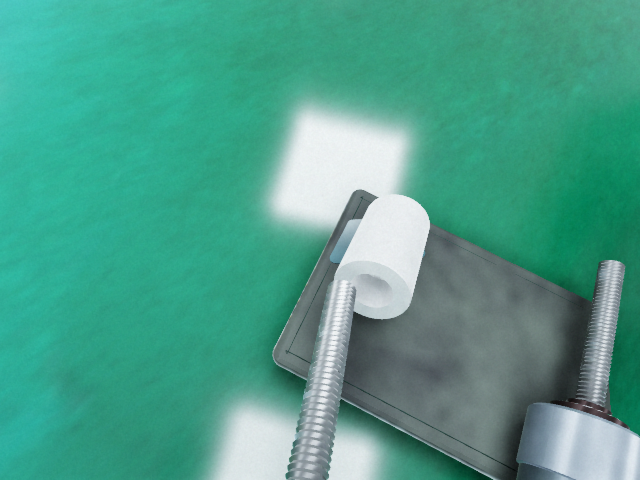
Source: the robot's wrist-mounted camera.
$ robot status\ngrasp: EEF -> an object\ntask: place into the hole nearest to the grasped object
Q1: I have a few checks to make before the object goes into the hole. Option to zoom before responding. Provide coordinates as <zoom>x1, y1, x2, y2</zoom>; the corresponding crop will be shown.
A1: <zoom>240, 180, 460, 400</zoom>
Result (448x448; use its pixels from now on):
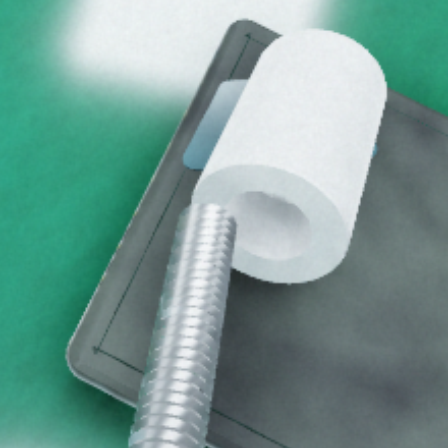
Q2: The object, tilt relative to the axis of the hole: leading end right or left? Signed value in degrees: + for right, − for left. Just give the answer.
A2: -10
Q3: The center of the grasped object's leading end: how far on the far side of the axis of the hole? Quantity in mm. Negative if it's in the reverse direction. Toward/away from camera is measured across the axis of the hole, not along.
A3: -4.9
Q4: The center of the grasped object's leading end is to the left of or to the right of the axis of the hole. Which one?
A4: left
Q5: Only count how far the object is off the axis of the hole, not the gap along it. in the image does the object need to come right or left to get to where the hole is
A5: right
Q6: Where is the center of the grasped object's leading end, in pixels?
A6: (207, 224)
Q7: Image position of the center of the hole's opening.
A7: (266, 226)
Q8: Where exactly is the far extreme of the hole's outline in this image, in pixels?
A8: (253, 254)
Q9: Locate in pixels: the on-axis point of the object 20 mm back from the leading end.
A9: (184, 350)
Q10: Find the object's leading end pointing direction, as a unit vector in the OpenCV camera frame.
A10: [0.18, -0.63, 0.75]
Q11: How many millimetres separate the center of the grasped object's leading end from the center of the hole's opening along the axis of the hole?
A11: 8.7 mm
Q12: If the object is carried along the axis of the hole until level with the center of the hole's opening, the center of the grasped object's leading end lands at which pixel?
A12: (226, 183)
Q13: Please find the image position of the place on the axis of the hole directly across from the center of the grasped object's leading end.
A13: (250, 269)
